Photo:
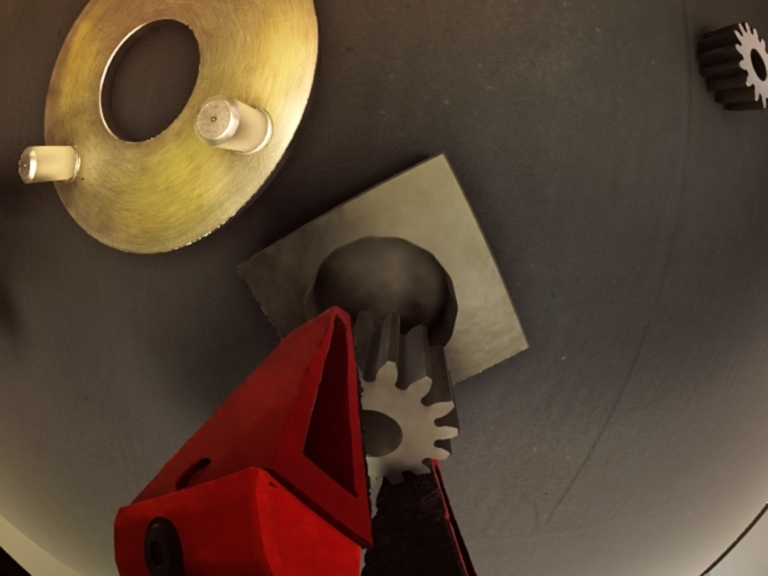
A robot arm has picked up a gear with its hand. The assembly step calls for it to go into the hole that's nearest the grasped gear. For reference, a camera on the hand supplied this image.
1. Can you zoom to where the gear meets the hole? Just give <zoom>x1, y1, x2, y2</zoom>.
<zoom>170, 140, 530, 500</zoom>
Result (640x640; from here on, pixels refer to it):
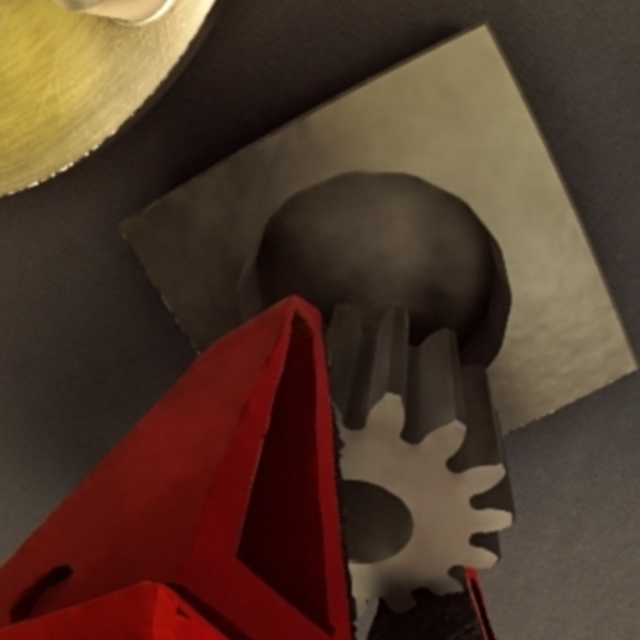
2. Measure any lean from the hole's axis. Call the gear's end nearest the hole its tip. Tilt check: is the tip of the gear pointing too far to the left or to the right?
right
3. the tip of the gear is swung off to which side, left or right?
right
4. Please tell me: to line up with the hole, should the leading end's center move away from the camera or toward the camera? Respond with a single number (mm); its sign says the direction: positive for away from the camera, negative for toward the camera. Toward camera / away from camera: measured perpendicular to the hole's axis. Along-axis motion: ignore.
-17.4
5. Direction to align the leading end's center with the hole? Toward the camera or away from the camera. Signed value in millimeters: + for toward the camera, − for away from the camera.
17.4
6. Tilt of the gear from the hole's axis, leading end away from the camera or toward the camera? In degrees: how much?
3° toward
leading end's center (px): (368, 417)
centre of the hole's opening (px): (374, 308)
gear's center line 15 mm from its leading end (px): (360, 474)
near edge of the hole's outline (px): (380, 169)
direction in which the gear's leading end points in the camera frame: [0.06, -0.34, 0.94]
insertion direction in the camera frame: [0.01, -0.30, 0.95]
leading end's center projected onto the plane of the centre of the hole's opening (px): (368, 401)
